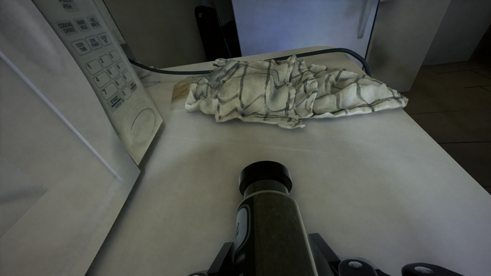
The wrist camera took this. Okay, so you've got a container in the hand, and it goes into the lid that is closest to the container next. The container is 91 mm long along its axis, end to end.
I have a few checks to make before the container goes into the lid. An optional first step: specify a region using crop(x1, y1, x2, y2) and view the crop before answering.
crop(160, 116, 320, 276)
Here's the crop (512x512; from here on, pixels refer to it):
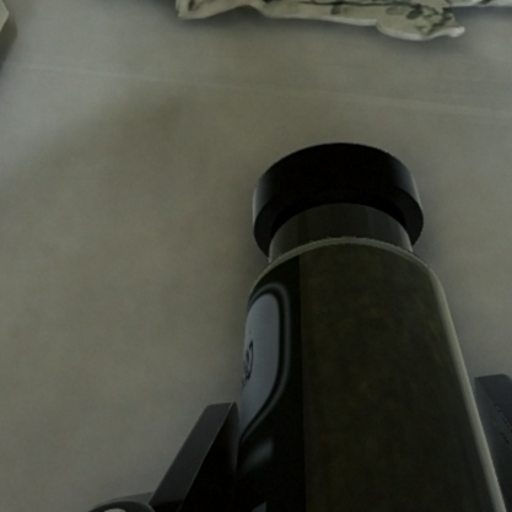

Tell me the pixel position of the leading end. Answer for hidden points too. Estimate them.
(339, 254)

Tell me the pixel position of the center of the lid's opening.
(338, 232)

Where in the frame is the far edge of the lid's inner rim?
(342, 267)

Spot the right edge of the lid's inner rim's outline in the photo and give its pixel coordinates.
(406, 225)

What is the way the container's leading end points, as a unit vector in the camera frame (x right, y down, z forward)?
[0.02, -0.52, 0.85]

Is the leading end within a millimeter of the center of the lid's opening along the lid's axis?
no

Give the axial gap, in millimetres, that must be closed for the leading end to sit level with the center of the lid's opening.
8.3 mm

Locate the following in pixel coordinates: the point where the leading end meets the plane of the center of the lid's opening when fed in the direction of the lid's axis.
(336, 225)

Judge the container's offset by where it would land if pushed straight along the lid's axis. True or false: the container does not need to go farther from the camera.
False

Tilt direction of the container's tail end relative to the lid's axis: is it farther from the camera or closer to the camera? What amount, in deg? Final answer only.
9 degrees closer

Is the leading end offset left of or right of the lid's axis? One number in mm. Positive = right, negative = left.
-0.3

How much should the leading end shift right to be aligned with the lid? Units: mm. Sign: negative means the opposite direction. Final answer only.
0.3

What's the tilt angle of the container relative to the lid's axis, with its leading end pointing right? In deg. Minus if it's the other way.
1
